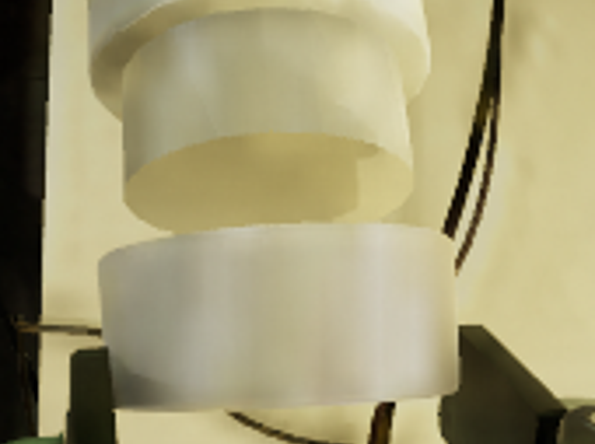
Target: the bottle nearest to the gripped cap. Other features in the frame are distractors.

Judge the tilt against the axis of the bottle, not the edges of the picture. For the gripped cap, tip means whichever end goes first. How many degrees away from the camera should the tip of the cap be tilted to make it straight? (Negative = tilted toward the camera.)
12°

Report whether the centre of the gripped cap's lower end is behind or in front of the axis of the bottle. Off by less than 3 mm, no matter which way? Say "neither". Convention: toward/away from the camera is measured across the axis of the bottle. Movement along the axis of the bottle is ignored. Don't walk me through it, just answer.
In front

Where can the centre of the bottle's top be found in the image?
x=270, y=195

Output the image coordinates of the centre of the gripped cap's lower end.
x=274, y=248

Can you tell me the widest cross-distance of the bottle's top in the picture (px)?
291 px

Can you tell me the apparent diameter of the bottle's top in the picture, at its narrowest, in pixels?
109 px

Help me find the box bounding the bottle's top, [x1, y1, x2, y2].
[124, 132, 414, 242]

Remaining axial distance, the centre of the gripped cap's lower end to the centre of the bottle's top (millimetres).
14.5 mm

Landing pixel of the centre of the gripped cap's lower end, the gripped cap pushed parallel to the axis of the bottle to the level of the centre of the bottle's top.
x=270, y=171
